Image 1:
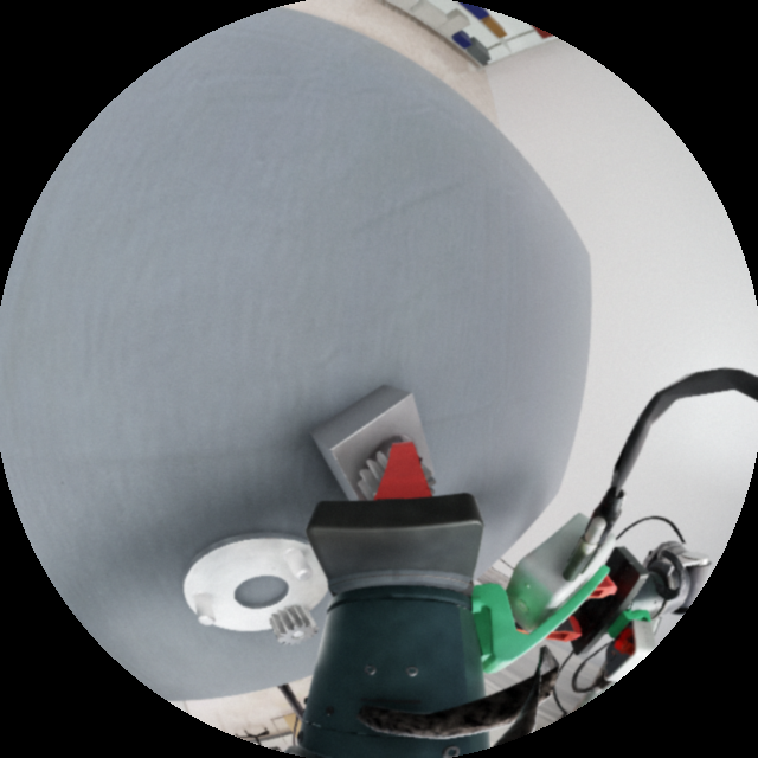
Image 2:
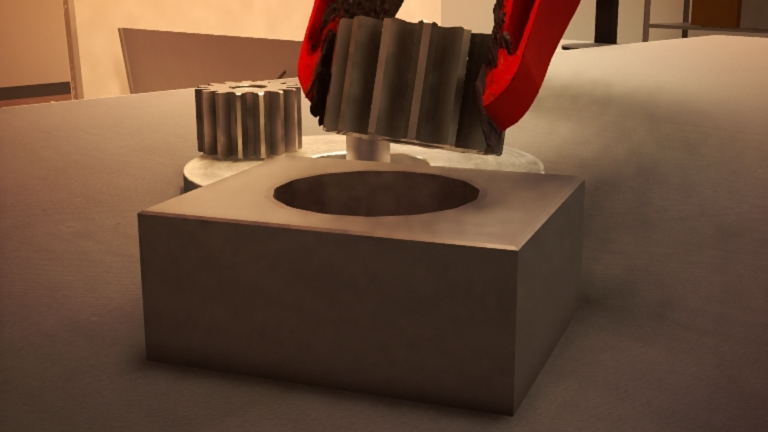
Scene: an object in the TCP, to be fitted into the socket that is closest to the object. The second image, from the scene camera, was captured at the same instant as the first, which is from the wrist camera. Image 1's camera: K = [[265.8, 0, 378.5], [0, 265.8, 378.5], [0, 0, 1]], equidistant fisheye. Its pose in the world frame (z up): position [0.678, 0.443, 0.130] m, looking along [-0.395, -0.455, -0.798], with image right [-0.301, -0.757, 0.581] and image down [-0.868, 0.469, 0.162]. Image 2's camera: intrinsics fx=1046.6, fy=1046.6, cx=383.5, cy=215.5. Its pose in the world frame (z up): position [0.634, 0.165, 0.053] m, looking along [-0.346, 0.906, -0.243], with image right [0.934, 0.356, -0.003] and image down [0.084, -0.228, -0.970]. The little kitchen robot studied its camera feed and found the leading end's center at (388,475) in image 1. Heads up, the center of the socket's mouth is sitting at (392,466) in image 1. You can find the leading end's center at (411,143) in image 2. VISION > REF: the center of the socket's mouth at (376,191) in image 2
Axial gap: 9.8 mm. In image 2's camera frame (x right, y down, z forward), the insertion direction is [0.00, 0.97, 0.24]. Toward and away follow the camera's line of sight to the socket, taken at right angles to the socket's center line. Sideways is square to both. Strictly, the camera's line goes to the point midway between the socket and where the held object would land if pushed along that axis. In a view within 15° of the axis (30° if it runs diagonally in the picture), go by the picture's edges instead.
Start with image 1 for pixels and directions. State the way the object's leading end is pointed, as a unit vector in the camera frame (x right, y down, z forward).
[-0.36, -0.22, 0.91]

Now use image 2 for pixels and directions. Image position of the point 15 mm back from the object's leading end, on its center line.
(421,79)

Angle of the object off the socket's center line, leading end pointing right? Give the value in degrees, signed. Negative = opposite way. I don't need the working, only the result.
-8.3

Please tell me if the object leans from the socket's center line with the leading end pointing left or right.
Left

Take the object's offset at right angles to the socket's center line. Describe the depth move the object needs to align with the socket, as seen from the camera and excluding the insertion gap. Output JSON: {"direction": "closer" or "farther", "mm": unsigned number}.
{"direction": "closer", "mm": 7.3}

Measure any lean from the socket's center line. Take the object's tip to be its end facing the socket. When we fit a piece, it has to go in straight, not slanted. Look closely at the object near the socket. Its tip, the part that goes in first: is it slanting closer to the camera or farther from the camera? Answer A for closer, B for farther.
A

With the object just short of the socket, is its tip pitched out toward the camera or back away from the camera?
Out toward the camera

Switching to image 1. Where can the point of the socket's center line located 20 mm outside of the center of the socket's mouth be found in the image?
(411,477)

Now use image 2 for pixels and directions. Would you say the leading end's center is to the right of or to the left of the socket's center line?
Right

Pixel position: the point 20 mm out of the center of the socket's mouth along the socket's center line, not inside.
(375,104)

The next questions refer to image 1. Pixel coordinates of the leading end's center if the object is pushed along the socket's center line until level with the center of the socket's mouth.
(379,469)

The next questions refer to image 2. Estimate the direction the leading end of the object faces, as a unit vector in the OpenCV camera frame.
[-0.14, 0.99, 0.04]

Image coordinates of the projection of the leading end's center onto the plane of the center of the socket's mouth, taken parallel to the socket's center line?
(411,184)

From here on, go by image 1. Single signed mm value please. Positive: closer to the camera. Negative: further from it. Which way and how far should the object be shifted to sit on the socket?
-8.6

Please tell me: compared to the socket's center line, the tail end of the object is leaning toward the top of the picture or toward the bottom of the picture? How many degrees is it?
11.3 deg down

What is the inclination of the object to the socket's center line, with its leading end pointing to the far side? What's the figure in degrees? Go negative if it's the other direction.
+9.2
